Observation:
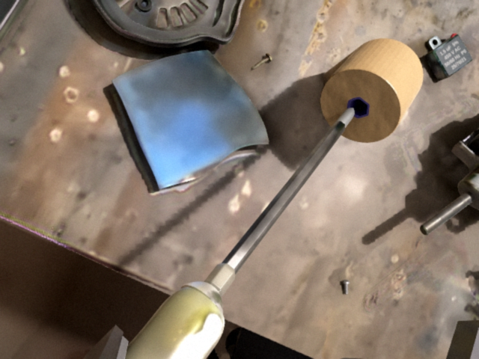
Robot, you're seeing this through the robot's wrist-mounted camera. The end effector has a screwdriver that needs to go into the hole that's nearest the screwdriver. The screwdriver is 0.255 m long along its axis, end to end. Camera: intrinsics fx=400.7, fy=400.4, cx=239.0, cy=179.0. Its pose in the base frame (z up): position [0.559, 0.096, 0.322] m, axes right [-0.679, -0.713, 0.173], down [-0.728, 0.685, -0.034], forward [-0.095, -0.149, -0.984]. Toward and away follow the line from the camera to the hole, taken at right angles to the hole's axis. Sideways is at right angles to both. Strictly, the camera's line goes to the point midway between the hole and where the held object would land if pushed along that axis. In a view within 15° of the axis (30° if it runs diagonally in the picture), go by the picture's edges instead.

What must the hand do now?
Shift the screwdriver 2.2 mm to the right and 2.6 mm toward the viewer. Then push it straight in.
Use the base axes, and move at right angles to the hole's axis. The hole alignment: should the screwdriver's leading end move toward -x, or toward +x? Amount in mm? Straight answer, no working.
-x, 1.5 mm
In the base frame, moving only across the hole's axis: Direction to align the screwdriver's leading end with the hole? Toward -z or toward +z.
+z
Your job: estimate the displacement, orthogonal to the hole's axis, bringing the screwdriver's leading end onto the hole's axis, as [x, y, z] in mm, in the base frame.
[-1.5, -1.5, 2.7]
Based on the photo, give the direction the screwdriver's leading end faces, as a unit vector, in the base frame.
[0.00, -0.87, -0.49]
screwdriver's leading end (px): [352, 108]
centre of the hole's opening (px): [358, 107]
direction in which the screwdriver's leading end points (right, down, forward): [0.54, -0.58, 0.61]
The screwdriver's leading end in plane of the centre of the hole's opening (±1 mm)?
yes
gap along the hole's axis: 0.1 mm
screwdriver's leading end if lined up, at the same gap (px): [358, 107]
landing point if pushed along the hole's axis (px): [352, 108]
